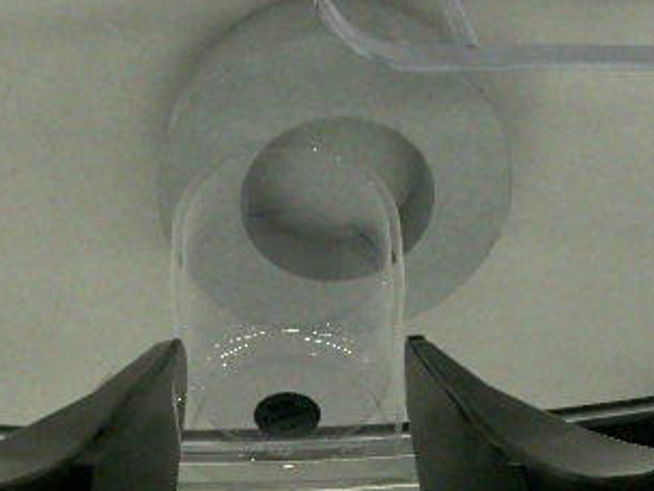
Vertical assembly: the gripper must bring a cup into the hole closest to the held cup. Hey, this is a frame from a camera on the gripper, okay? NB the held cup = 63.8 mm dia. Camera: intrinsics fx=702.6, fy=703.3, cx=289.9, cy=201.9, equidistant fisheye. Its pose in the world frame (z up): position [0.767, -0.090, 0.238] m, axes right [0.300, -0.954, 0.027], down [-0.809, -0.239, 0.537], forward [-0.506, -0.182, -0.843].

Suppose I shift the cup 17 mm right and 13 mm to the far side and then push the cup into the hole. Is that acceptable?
Not yet. Tilt the cup's back end 4° to the far side, pivoting on its leading end. Then make that move, and push it straight in.

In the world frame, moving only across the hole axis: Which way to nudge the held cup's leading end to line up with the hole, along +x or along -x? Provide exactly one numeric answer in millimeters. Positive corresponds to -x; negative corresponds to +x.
5

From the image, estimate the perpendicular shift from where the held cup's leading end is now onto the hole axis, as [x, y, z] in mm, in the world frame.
[-5.2, -20.3, 0.0]

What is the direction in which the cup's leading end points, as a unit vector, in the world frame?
[-0.06, -0.03, -1.00]

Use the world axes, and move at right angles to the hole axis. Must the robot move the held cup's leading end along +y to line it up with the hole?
no

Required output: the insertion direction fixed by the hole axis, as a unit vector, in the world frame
[0.00, 0.00, -1.00]
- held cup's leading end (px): (286, 241)
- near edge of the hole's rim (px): (331, 116)
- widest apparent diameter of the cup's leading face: 228 px
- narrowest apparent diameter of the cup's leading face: 194 px
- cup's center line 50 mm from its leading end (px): (288, 361)
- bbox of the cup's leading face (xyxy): [172, 136, 400, 330]
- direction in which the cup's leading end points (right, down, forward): [-0.01, -0.48, 0.88]
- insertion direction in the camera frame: [-0.03, -0.54, 0.84]
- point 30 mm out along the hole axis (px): (346, 260)
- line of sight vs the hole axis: 33°
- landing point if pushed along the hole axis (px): (284, 176)
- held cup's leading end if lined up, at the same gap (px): (348, 272)
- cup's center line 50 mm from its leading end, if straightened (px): (291, 372)
